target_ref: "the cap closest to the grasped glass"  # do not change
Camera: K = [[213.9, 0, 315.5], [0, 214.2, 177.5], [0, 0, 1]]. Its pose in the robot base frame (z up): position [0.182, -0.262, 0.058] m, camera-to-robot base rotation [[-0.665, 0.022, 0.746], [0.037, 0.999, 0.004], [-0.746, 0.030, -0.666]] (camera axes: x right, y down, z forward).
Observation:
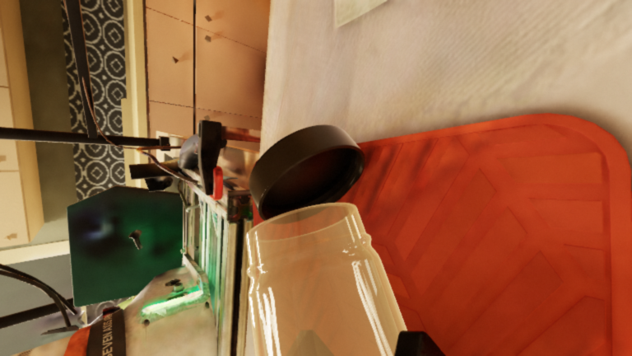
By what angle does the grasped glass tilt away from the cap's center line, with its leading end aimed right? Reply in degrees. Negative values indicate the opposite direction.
14
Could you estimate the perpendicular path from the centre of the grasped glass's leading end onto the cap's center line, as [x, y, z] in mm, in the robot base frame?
[-7.3, -6.4, -6.4]
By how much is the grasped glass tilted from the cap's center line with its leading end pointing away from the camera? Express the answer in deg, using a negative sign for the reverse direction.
-5
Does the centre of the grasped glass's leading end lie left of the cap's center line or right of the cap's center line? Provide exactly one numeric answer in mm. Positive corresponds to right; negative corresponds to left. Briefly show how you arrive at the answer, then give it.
Leading end at (303, 224), cap at (316, 190)
Gap along the axis ≈ 9.3 mm
Pushed straight in, it lands at (293, 206)
Its miss has a component of 27.2 px left
Scale that way ≈ 2.39 px/mm
Offset = 27.2 / 2.39 = 11.4 mm
So: -11.4
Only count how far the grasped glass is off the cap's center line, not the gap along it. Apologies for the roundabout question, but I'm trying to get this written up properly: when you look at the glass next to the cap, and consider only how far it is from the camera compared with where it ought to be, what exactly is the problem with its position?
It's too far from the camera
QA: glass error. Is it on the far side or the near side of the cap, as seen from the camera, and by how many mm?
Far side, 2.6 mm
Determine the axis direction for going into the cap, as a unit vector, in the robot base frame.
[0.66, -0.75, 0.01]
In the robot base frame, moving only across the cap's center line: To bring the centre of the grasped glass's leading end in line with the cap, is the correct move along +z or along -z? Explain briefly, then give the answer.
Move right ≈ 11.4 mm, along [-0.52, -0.46, -0.72]
Move farther from the camera ≈ -2.6 mm, along [0.55, 0.47, -0.69]
z: 11.4 × -0.72 + -2.6 × -0.69 = -6.4 mm
So: -z
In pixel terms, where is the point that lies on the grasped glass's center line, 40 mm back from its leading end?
(332, 343)
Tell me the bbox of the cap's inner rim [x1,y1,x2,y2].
[261, 148, 363, 223]
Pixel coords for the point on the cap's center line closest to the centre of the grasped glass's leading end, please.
(327, 208)
